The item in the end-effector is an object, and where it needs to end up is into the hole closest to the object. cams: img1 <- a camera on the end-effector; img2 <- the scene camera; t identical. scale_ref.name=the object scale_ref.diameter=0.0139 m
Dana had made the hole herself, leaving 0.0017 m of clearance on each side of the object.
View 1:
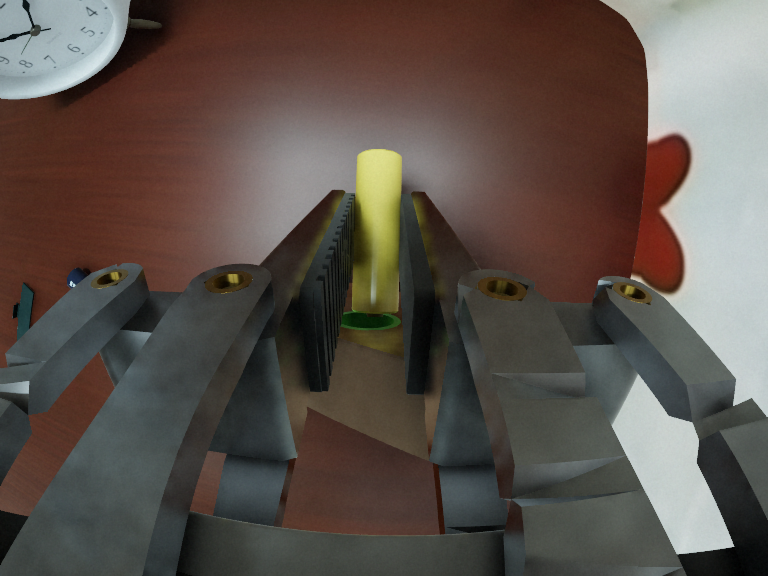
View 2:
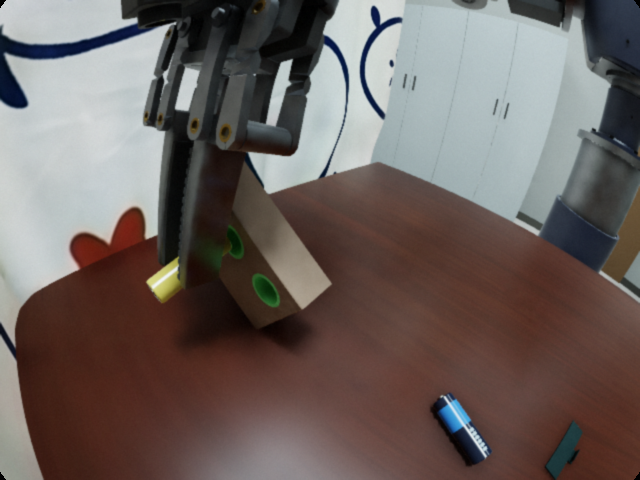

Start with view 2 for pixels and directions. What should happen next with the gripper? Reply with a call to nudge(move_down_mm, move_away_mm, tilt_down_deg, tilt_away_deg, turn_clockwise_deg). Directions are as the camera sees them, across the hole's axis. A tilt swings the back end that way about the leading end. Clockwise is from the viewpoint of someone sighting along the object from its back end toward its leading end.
nudge(3.3, -0.8, -9, -6, 0)
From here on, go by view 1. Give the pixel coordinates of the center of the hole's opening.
(365, 319)
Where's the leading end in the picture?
(374, 316)
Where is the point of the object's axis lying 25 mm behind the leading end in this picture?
(377, 233)
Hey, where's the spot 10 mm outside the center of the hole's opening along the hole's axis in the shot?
(367, 287)
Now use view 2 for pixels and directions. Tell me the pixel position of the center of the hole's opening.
(231, 241)
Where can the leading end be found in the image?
(226, 237)
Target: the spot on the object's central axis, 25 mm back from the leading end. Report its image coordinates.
(190, 264)
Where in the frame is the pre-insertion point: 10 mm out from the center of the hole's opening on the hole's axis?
(217, 249)
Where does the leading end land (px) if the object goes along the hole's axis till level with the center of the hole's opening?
(228, 236)
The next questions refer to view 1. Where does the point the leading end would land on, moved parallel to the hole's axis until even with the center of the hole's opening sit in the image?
(374, 321)
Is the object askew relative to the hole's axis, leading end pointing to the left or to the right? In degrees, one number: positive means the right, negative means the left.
0.6
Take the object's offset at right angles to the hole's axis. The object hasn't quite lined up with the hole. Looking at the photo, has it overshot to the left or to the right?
It has overshot to the right.
